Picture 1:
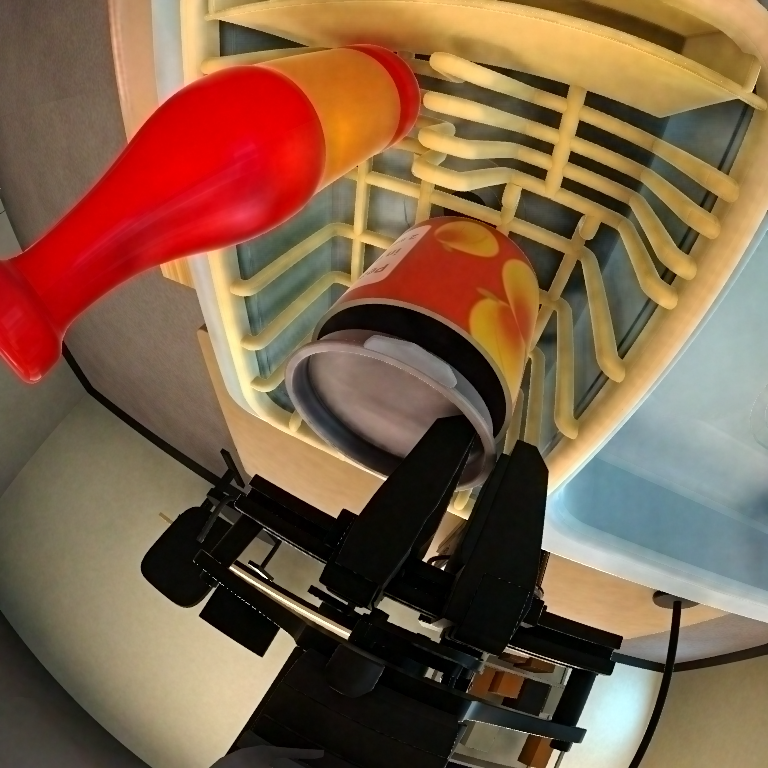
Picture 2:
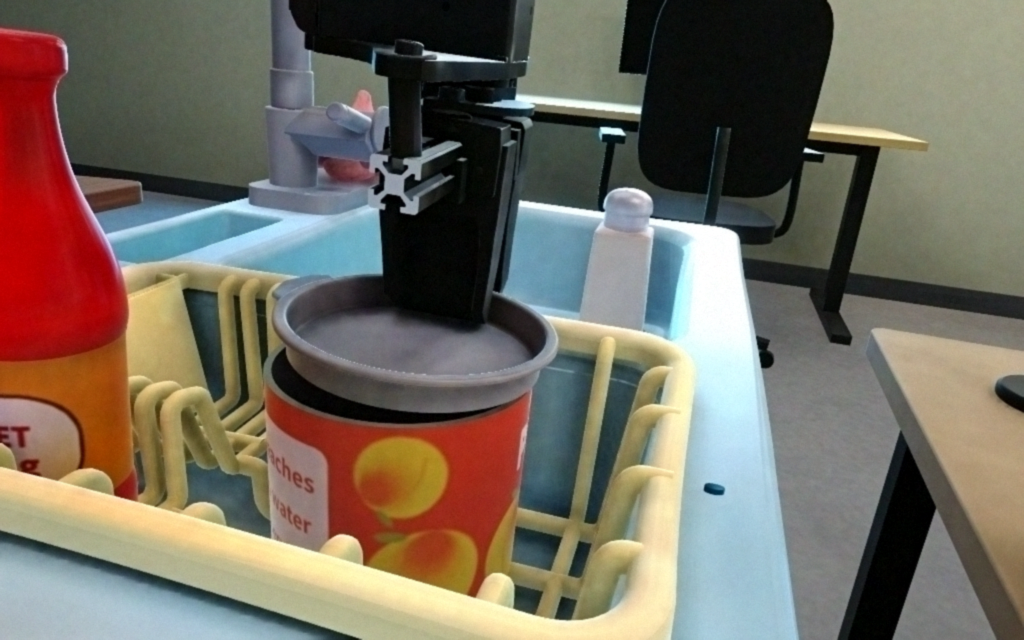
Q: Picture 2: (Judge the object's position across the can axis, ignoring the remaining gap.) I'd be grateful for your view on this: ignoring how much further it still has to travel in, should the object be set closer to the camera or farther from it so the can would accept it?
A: farther
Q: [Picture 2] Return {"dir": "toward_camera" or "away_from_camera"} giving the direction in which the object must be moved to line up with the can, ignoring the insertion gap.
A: {"dir": "away_from_camera"}
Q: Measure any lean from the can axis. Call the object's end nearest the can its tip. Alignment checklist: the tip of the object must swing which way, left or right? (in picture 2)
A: right
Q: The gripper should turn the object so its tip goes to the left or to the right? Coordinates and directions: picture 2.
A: So the tip goes to the right.
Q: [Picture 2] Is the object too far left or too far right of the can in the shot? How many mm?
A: Right, 3.2 mm
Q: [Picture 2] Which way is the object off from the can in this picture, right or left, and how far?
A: Right, 3.2 mm
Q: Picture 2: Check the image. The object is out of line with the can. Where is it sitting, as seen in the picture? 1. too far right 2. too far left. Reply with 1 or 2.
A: 1
